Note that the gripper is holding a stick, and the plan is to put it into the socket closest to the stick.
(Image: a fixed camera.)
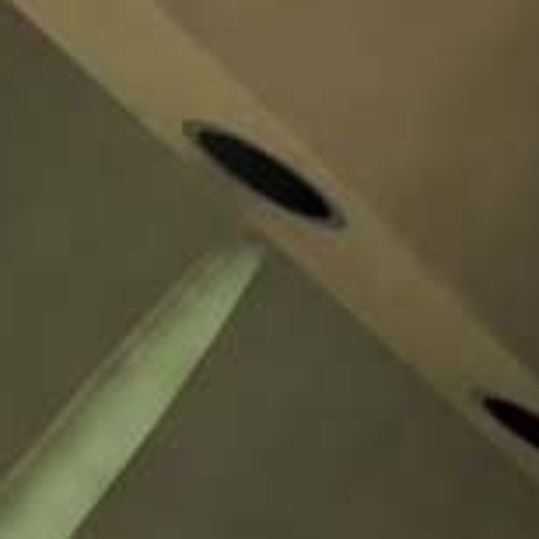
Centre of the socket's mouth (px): [264, 175]
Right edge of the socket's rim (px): [330, 217]
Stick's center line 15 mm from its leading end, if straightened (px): [135, 423]
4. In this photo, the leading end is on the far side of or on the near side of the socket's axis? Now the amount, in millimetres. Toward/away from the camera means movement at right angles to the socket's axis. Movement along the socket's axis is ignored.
2.0 mm to the far side
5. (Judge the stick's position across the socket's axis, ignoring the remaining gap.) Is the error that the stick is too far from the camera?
Yes
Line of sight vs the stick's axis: 61°
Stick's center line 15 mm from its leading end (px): [126, 394]
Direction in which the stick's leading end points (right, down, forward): [0.55, -0.66, 0.51]
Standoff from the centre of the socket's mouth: 3.5 mm
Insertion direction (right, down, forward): [0.52, -0.82, 0.25]
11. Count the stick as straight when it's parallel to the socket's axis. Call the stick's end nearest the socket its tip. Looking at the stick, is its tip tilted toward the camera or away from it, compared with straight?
away
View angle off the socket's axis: 77°
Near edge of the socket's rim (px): [273, 159]
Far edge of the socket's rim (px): [255, 190]
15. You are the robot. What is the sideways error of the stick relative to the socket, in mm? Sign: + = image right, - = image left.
+1.6 mm
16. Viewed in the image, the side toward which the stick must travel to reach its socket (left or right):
Left
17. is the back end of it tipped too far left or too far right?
left
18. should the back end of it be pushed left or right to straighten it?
right
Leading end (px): [253, 236]
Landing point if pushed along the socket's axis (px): [281, 193]
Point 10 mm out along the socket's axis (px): [185, 298]
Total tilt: 18°
